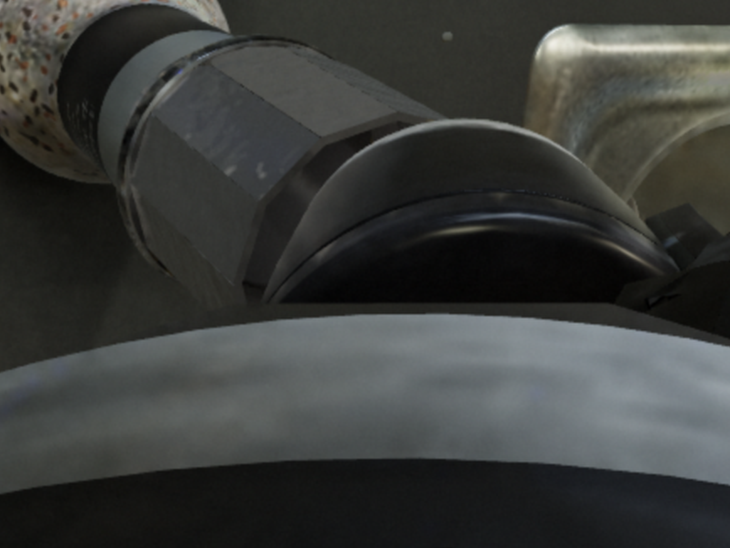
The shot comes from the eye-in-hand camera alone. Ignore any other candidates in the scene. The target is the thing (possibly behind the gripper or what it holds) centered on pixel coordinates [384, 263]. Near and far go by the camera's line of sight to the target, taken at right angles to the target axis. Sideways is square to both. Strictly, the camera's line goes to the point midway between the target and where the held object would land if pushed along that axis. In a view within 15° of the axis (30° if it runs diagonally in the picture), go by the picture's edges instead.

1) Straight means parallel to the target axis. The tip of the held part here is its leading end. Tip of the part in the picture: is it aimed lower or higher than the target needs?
higher

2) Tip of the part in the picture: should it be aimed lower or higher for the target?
lower

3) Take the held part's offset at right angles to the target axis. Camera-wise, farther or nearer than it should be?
Farther

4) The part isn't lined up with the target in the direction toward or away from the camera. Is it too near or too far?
Too far

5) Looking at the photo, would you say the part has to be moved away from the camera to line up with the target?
No

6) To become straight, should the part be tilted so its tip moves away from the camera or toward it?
It should be tilted so its tip moves toward the camera.

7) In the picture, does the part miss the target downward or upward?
It misses upward in the picture.
